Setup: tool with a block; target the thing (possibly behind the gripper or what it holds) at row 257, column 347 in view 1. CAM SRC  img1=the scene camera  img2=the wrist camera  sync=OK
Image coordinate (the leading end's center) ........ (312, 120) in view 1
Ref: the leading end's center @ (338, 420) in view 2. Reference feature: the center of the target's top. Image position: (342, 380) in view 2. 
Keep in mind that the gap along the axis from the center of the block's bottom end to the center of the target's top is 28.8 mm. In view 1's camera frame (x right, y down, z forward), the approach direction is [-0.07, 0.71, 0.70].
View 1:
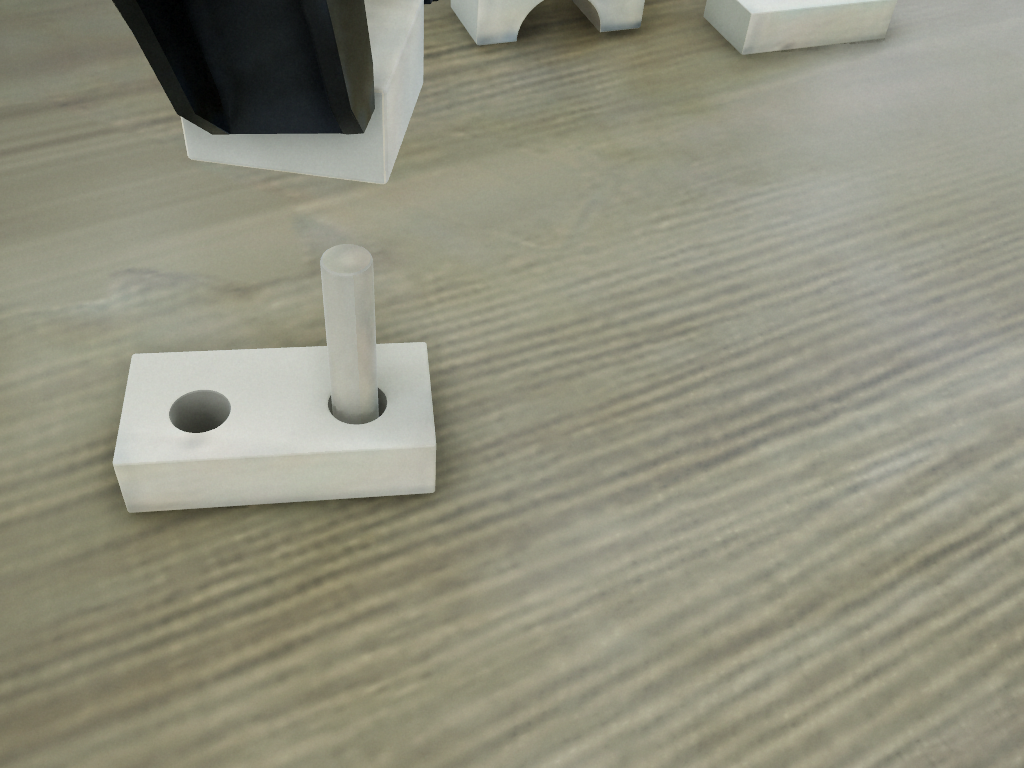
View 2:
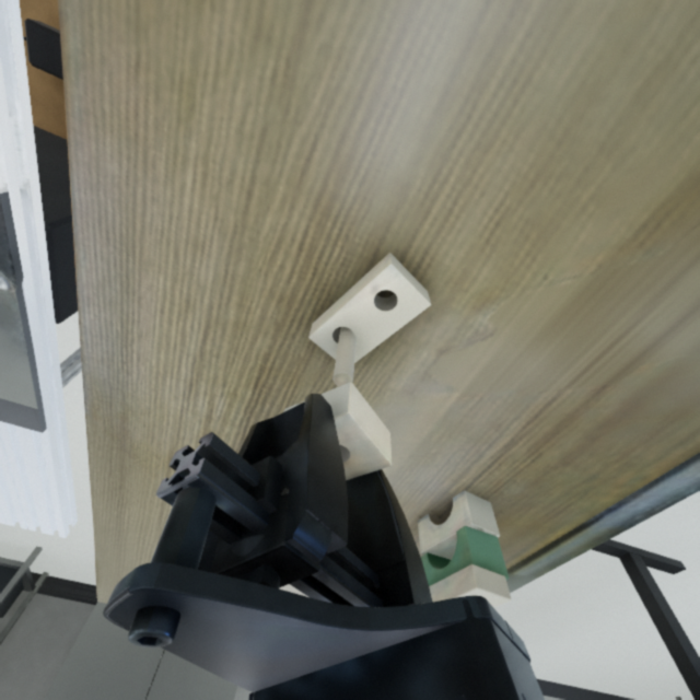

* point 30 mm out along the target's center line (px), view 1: (337, 103)
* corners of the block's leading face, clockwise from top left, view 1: (248, 63), (424, 83), (387, 187), (185, 162)
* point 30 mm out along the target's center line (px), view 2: (336, 431)
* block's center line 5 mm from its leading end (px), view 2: (337, 431)
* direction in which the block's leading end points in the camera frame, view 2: [0.06, -0.58, 0.81]
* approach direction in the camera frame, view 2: [0.06, -0.58, 0.81]
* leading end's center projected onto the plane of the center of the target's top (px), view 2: (344, 372)
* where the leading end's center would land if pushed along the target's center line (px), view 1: (324, 268)

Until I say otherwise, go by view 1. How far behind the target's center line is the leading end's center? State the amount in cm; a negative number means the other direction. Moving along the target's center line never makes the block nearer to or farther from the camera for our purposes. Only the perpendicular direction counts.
-0.3

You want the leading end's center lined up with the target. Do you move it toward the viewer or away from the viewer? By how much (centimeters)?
away, 0.3 cm

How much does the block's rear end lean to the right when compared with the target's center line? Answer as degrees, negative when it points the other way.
+0.1

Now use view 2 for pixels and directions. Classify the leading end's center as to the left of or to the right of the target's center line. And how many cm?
0.0 cm
